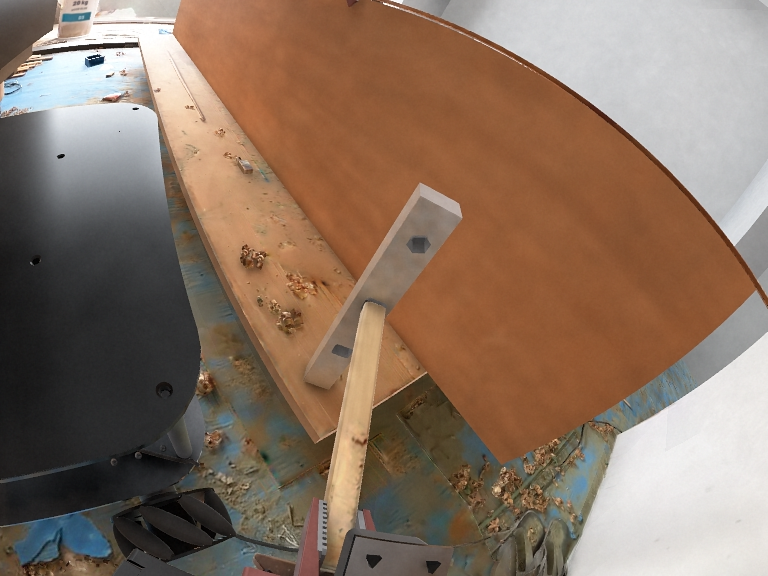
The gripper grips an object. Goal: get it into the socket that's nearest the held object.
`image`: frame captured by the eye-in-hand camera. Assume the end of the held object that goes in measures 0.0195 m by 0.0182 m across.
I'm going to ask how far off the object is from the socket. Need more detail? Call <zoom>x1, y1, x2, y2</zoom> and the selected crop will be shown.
<zoom>330, 270, 430, 370</zoom>
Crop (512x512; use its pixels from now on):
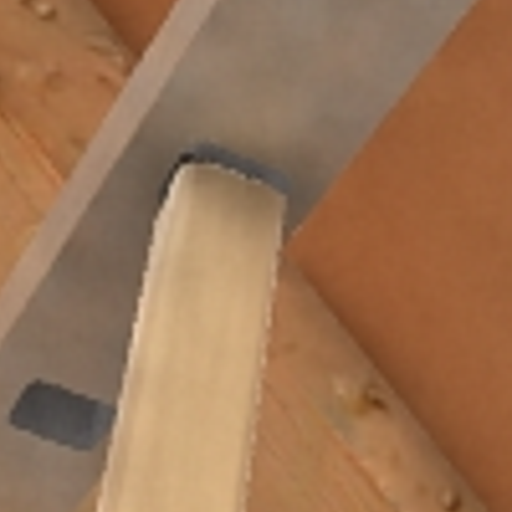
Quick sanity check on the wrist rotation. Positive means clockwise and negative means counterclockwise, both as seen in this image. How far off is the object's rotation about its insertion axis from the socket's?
-6°
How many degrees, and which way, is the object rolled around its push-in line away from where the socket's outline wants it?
6° counterclockwise.
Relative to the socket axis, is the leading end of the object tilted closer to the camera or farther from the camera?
Farther
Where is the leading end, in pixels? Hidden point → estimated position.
[221, 205]
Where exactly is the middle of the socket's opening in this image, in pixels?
[223, 191]
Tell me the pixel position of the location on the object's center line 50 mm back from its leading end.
[189, 397]
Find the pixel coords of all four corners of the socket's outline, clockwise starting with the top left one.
[194, 136], [299, 179], [251, 242], [150, 202]
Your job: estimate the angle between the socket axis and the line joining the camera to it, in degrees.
46 deg
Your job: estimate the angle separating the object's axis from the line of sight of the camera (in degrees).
36 deg
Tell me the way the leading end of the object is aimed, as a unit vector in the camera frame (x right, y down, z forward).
[0.07, -0.53, 0.85]
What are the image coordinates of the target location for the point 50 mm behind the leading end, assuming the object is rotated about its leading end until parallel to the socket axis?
[189, 436]
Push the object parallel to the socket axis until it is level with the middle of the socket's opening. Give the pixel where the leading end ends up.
[223, 190]
